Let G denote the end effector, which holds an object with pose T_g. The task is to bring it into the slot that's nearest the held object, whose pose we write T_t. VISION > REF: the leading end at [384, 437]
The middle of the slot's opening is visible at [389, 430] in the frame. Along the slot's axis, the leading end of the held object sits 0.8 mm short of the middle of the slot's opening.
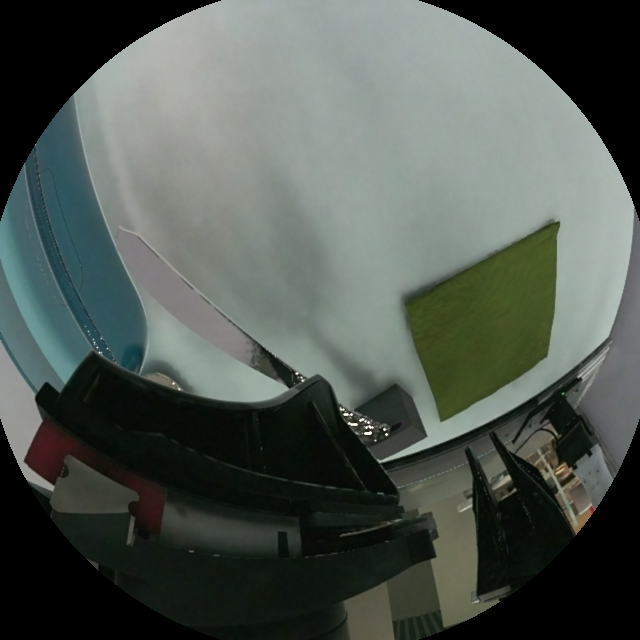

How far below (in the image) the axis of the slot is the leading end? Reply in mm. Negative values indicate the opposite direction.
7

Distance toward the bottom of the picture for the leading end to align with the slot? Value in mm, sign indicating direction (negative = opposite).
-7

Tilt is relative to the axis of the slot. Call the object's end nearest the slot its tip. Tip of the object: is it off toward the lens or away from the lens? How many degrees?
Away from the lens, 4°

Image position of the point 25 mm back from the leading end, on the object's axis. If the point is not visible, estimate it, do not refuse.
[369, 429]

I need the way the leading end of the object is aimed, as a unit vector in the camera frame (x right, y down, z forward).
[0.66, 0.61, 0.44]

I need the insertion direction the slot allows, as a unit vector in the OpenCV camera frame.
[0.70, 0.61, 0.38]

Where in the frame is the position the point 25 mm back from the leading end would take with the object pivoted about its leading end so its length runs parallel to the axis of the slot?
[367, 428]

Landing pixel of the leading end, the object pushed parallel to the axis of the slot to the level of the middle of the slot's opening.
[384, 438]
